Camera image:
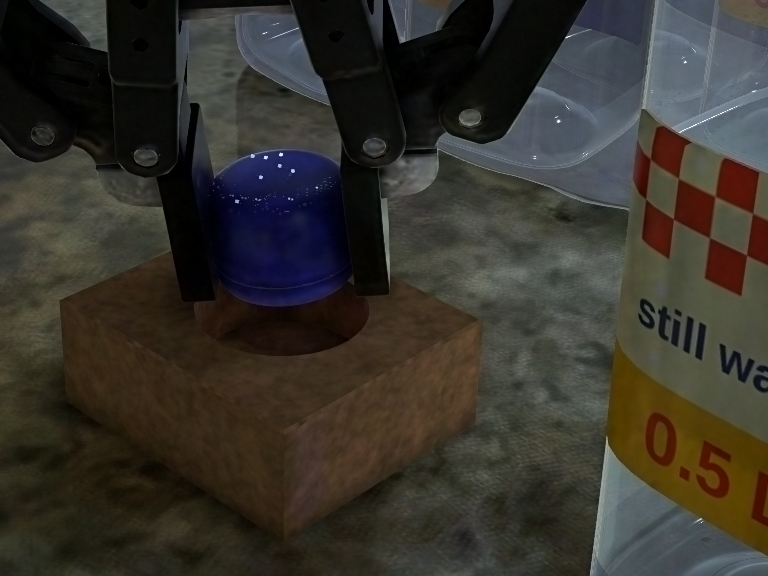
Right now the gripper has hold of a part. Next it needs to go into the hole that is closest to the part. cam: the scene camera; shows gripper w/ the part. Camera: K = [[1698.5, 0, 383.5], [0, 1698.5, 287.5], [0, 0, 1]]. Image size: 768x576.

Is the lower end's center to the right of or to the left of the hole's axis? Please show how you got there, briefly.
Lower end at [288, 272], hole at [281, 308]
Gap along the axis ≈ 4.8 mm
Pushed straight in, it lands at [287, 292]
Its miss has a component of 6.2 px to the right
Scale that way ≈ 4.76 px/mm
Offset = 6.2 / 4.76 = 1.3 mm
Answer: Right

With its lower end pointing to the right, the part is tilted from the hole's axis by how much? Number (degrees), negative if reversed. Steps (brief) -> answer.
Lower end at [288, 272]
20 mm back along its center line: [279, 188]
If it were straight, that would be at [288, 188]
The difference has a component of 9.3 px to the left
At about 4.89 px/mm, that's 9.3 / 4.89 = 1.9 mm
Its back end leans asin(1.9 / 20) = 5° that way, so its lower end points to the right
Answer: 5

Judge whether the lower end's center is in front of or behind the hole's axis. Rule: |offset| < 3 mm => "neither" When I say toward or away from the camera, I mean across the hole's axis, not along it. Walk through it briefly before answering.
Lower end at [288, 272], hole at [281, 308]
Gap along the axis ≈ 4.8 mm
Pushed straight in, it lands at [287, 292]
Its miss has a component of 16.2 px away from the viewer
Scale that way ≈ 2.45 px/mm
Offset = 16.2 / 2.45 = 6.6 mm
Answer: Behind

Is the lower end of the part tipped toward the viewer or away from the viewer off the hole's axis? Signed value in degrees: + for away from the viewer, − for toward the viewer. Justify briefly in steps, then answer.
Lower end at [288, 272]
20 mm back along its center line: [279, 188]
If it were straight, that would be at [288, 188]
The difference has a component of 0.4 px toward the viewer
At about 2.24 px/mm, that's 0.4 / 2.24 = 0.2 mm
Its back end leans asin(0.2 / 20) = 1° that way, so its lower end points away from the viewer
Answer: 1
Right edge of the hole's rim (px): [369, 309]
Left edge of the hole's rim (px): [193, 307]
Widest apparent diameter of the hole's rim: 176 px
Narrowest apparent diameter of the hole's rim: 90 px
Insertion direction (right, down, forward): [-0.04, 0.86, 0.51]
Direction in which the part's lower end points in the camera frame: [0.06, 0.85, 0.52]
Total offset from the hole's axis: 6.8 mm
